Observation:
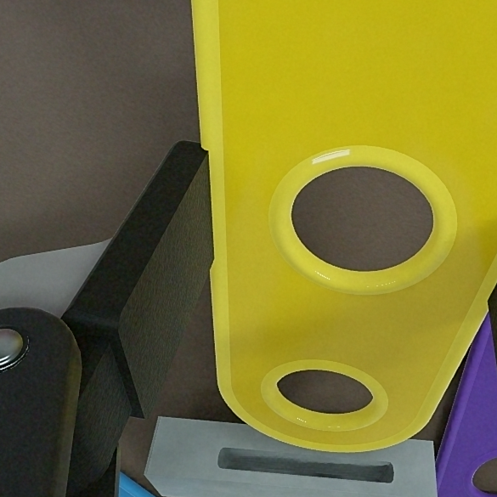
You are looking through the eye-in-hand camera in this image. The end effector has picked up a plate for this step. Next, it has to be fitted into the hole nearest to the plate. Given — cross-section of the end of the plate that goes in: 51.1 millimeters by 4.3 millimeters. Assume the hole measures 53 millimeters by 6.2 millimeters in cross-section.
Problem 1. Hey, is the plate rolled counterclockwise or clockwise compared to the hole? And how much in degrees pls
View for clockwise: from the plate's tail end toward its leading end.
5° clockwise
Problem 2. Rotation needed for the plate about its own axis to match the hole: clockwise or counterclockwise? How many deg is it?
5° counterclockwise
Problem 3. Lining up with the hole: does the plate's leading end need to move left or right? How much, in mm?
1 mm left
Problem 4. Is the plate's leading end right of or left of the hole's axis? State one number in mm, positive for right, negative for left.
1
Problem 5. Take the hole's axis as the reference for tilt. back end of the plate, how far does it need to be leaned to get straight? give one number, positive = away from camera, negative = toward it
-10°
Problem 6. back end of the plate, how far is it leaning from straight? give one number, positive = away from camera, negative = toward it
+10°
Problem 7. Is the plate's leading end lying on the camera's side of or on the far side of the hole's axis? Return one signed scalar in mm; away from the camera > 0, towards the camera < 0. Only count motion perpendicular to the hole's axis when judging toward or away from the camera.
2
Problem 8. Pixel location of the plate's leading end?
(313, 443)
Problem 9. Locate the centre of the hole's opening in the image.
(306, 465)
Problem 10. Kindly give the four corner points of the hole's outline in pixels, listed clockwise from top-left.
(219, 446), (393, 462), (394, 483), (216, 468)
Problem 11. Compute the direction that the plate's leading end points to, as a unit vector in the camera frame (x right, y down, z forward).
[-0.10, 0.70, 0.71]
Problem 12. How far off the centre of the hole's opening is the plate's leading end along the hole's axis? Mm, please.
Can't tell exactly from nearly end-on: probably 4 to 20 mm. A look from the side would settle it.
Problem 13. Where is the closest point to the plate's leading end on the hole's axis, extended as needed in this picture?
(309, 451)
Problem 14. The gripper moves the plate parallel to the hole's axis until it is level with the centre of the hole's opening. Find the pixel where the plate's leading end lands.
(309, 457)
